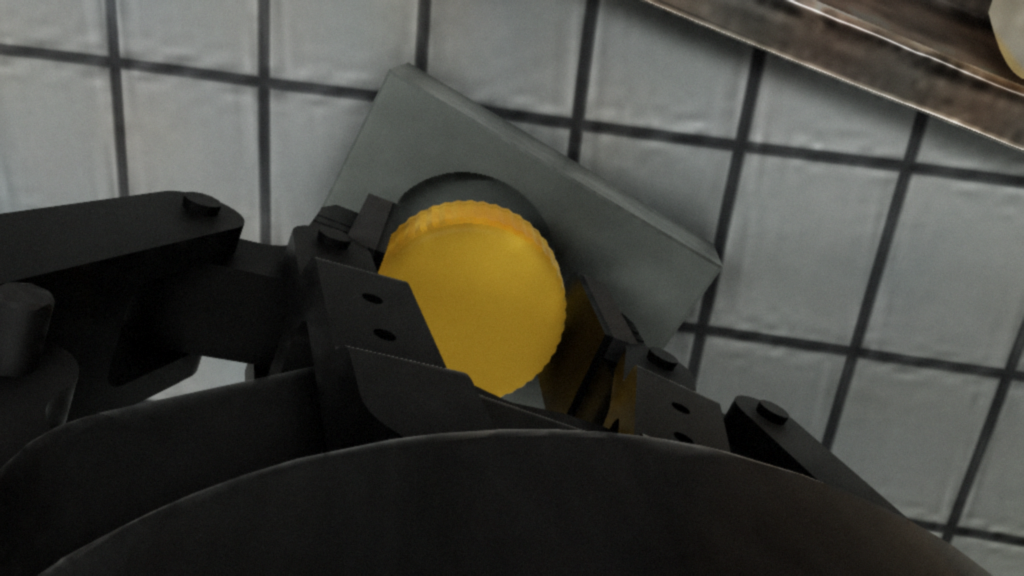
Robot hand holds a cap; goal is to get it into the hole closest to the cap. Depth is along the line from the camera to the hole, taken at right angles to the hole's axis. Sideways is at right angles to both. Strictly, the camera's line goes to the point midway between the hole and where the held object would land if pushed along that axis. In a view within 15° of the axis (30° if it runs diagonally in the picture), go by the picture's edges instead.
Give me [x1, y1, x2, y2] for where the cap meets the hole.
[330, 110, 680, 460]
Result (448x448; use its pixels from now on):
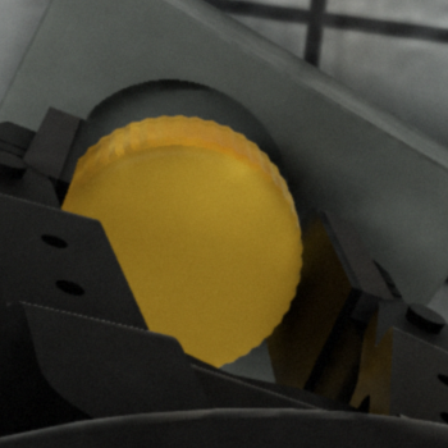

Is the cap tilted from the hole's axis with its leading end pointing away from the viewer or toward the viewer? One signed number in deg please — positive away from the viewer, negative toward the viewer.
5

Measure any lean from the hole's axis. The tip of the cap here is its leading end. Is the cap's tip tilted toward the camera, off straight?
No.

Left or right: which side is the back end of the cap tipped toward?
Right

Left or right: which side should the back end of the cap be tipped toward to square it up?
Left

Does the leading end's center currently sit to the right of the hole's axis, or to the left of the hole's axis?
right

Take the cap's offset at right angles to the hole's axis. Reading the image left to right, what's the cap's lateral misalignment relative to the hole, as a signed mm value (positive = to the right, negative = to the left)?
+3 mm

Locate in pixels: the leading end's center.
[175, 233]

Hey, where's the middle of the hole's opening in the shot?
[173, 193]

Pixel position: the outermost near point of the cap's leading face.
[227, 125]

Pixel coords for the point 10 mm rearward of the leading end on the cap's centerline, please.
[176, 256]

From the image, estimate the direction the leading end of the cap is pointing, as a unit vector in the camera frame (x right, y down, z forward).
[-0.07, -0.34, 0.94]

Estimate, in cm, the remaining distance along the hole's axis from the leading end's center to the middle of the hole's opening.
1.9 cm

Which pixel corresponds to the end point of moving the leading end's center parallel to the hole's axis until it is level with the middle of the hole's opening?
[192, 197]

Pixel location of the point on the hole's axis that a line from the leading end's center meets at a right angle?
[154, 229]

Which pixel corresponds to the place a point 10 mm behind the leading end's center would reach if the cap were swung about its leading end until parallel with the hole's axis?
[164, 256]
